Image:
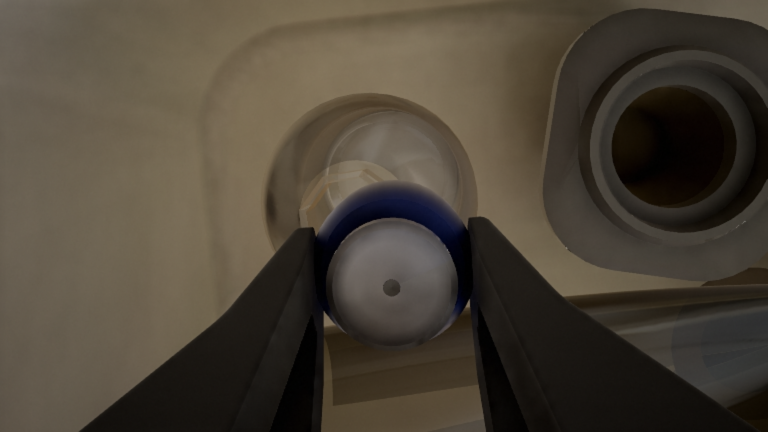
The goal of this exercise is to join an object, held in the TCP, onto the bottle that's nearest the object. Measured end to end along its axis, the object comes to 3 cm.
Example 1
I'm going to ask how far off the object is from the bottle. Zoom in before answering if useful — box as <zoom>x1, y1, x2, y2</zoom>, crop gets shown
<zoom>220, 10, 590, 380</zoom>
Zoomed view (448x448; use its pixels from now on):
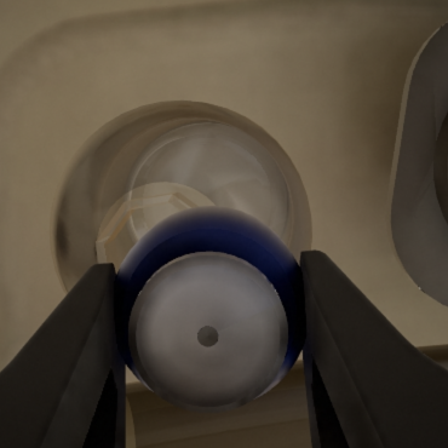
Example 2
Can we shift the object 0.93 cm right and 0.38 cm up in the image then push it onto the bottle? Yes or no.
No. That move goes the wrong way. Move the object 0.93 cm left and 0.38 cm up in the image. Then push it straight on.
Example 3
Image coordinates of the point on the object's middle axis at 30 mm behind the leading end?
(207, 336)
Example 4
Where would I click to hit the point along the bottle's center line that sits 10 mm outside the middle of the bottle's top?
(152, 264)
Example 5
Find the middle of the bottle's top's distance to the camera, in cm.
15.5 cm
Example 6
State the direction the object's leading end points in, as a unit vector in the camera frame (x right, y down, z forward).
[0.02, -0.10, 0.99]
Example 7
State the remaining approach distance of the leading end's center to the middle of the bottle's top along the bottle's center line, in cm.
Can't tell exactly from nearly end-on: roughly 1.20 to 2.90 cm. A look from the side would settle it.
